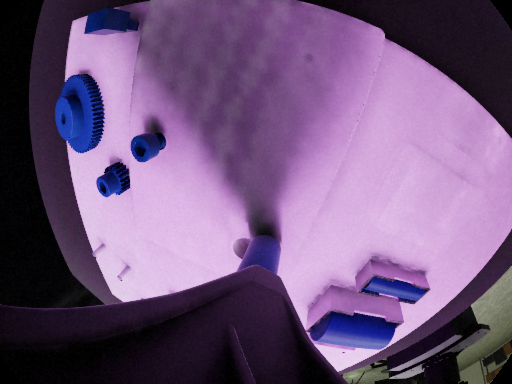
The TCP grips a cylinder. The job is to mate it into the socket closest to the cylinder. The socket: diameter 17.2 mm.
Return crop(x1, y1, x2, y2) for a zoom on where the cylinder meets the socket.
crop(220, 170, 350, 300)
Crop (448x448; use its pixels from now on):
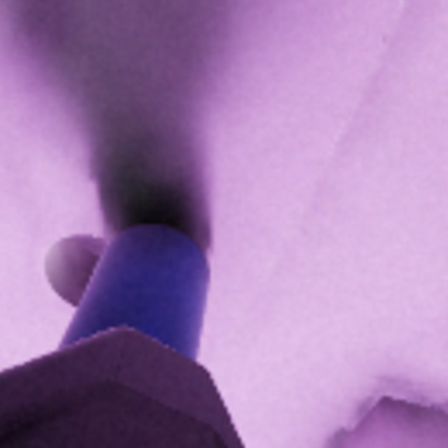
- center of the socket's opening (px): (94, 277)
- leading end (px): (154, 272)
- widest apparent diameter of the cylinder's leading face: 111 px
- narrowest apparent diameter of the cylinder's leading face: 96 px
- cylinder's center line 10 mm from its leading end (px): (144, 307)
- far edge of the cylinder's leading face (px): (137, 315)
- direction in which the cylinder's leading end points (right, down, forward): [0.18, -0.21, 0.96]
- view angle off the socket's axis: 46°
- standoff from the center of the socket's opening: 5.9 mm
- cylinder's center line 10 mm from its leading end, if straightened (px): (138, 321)
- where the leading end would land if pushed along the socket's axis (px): (163, 246)
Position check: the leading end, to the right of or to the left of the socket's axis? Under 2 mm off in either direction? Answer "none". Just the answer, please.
right
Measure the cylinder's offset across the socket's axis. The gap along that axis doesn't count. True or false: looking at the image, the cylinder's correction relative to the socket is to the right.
False
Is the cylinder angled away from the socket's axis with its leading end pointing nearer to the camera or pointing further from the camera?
further
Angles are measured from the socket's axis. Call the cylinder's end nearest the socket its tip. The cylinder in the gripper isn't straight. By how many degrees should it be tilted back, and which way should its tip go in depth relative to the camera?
15°, tip toward the camera
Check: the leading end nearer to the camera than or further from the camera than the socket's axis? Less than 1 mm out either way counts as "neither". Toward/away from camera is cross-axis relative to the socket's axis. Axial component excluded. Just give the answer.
nearer
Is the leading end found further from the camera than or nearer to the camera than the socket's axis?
nearer
